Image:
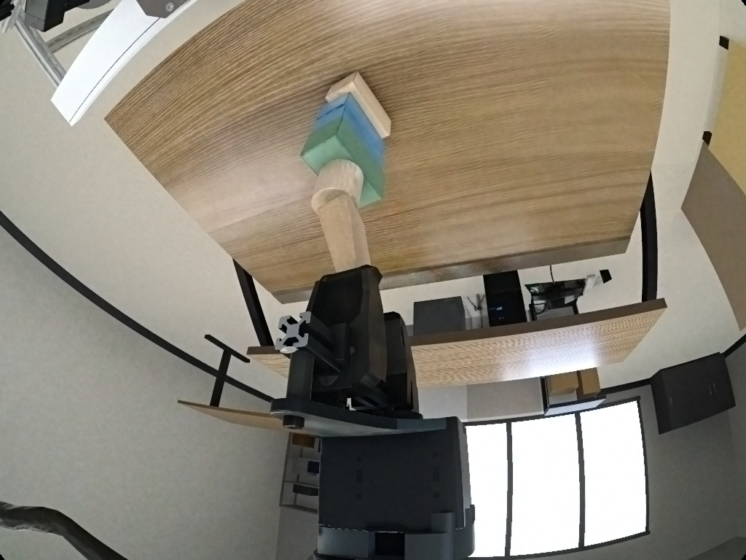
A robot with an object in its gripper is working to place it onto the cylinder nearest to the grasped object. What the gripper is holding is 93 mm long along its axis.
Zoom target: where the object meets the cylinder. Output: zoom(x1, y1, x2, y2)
zoom(290, 160, 420, 290)
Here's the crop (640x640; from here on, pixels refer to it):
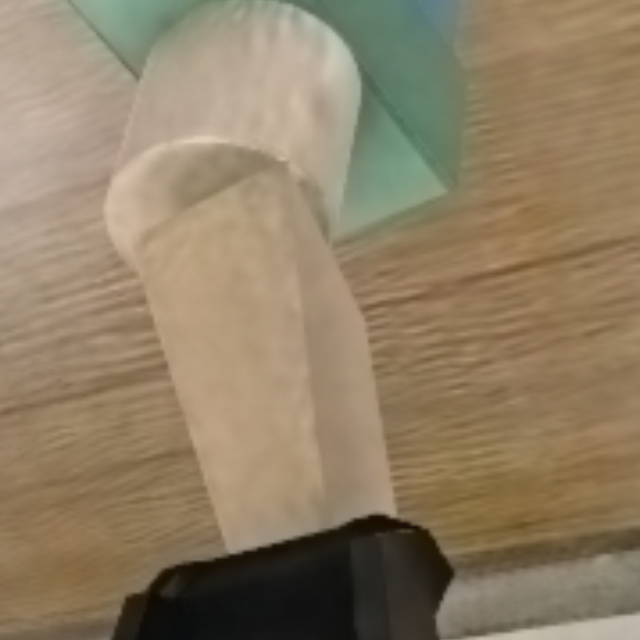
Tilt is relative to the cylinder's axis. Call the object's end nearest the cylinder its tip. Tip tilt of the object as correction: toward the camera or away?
As correction, the tip should be tilted 11° toward the camera.
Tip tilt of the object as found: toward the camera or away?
As found, the tip is tilted 11° away from the camera.
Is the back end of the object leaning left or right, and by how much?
Right, 15°
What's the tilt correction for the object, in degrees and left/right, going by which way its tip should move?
15° right
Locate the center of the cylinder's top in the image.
[217, 229]
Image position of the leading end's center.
[256, 273]
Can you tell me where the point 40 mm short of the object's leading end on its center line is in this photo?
[314, 498]
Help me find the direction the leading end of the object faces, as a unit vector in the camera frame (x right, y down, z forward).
[-0.22, -0.73, 0.65]
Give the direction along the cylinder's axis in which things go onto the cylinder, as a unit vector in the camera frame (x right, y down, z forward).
[0.08, -0.82, 0.56]
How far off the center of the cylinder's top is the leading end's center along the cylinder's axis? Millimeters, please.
7.3 mm
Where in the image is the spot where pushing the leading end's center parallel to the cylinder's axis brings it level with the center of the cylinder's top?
[264, 232]
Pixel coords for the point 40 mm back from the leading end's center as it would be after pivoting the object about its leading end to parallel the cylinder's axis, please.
[204, 536]
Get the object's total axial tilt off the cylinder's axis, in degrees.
19°
